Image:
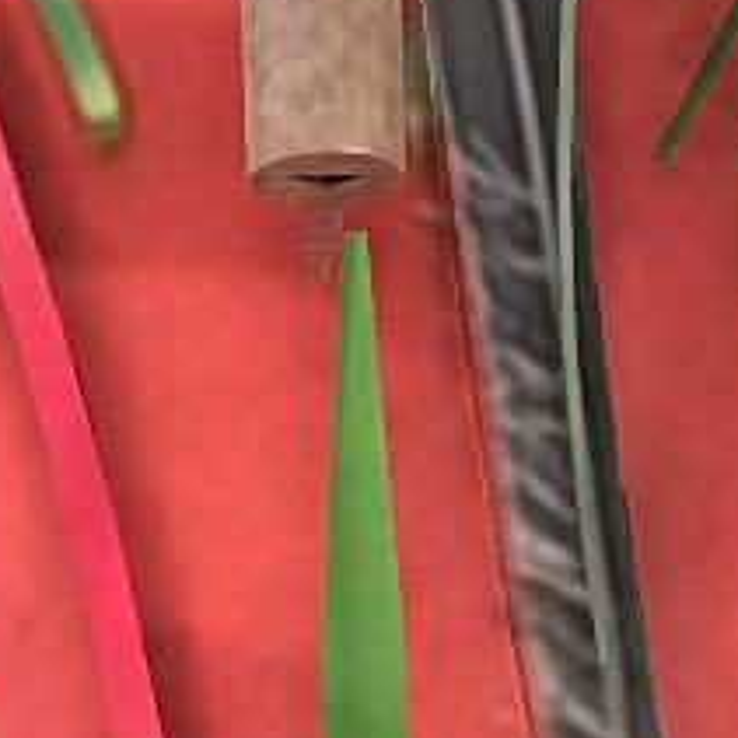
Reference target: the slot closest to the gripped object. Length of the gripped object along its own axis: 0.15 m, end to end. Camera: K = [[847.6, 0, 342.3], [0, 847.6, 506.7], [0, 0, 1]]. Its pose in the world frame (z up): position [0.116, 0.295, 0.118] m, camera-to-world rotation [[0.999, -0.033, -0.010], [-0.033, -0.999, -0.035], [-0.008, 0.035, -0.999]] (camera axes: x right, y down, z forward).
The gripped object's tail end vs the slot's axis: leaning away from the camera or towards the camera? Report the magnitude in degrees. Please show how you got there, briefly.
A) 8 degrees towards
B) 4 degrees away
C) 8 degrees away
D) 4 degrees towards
If it were straight, the gripped object would be seen about 74° from end-on
It's seen about 70° from end-on
Its tail end leans 74 - 70 = 4° towards the camera, so its leading end points away from the camera
Answer: D

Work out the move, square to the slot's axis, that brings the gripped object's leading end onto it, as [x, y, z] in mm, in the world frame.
[-2.4, 0.0, -4.0]

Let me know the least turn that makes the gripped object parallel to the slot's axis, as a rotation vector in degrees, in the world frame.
[4, 0, 0]

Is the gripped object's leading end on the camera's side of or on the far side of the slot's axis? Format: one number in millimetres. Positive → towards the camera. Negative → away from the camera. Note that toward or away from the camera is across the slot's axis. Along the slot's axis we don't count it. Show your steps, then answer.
Leading end at (354, 233), slot at (327, 181)
Gap along the axis ≈ 6.2 mm
Pushed straight in, it lands at (351, 165)
Its miss has a component of 15.1 px towards the camera
Scale that way ≈ 3.79 px/mm
Offset = 15.1 / 3.79 = 4.0 mm
Answer: 4.0

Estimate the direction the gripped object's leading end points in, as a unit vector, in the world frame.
[0.01, 1.00, -0.08]

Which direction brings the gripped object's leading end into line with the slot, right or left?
left
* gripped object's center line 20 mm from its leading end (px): (359, 448)
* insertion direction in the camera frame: [-0.03, -1.00, -0.03]
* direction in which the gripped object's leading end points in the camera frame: [-0.03, -1.00, 0.04]
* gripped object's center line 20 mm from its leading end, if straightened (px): (361, 449)
